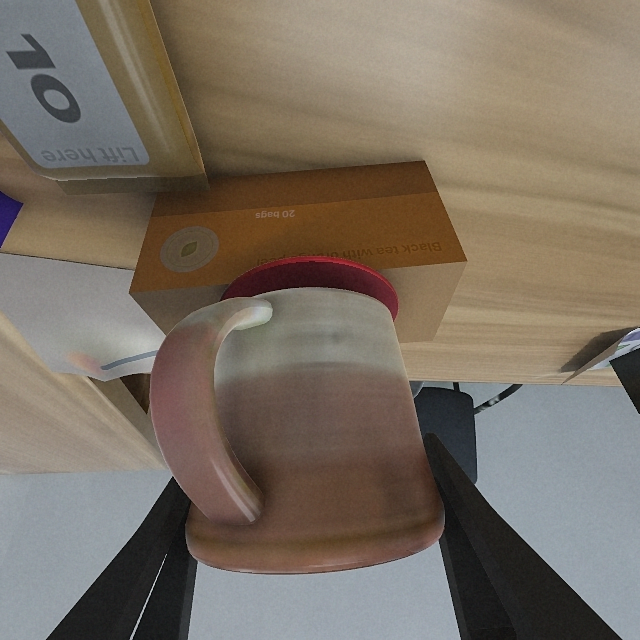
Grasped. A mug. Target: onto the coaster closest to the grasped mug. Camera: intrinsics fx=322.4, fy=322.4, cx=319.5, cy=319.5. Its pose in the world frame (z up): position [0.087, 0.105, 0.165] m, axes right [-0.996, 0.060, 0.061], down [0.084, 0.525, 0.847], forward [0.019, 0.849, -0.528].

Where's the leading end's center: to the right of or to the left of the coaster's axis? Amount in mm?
left, 1 mm

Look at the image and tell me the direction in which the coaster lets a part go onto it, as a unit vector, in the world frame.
[0.00, 0.00, -1.00]

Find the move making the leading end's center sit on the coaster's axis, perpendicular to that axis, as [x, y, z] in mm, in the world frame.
[0.1, 14.9, 0.0]

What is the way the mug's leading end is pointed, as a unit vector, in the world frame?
[-0.01, -0.15, -0.99]

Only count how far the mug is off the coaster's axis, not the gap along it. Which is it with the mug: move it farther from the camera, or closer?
Move it farther from the camera, 15 mm.

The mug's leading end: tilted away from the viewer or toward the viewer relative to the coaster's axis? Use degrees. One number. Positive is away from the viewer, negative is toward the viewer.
-9
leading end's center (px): (308, 323)
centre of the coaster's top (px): (309, 321)
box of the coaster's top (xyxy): [217, 260, 398, 359]
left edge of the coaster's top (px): (219, 325)
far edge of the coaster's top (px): (311, 359)
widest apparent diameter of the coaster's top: 181 px
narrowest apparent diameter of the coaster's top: 98 px
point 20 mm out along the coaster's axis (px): (311, 356)
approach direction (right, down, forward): [-0.06, -0.85, 0.53]
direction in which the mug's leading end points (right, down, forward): [-0.06, -0.92, 0.39]
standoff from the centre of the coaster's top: 11 mm
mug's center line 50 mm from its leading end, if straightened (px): (313, 437)
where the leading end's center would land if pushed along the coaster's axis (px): (307, 304)
